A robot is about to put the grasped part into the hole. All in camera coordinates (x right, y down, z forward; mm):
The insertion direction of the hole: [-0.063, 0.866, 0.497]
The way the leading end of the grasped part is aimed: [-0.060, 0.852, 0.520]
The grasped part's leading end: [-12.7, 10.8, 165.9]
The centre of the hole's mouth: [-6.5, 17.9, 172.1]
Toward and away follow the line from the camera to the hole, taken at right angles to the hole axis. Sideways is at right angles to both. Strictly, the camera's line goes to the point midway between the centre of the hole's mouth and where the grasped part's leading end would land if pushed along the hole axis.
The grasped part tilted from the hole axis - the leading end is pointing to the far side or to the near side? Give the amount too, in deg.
2° to the far side
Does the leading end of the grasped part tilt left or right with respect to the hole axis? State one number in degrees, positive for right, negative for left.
0
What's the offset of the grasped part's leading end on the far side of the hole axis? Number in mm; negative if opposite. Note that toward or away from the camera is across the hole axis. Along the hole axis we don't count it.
-1.6
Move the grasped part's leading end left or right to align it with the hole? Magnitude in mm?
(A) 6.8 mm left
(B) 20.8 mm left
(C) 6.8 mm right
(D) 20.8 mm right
C
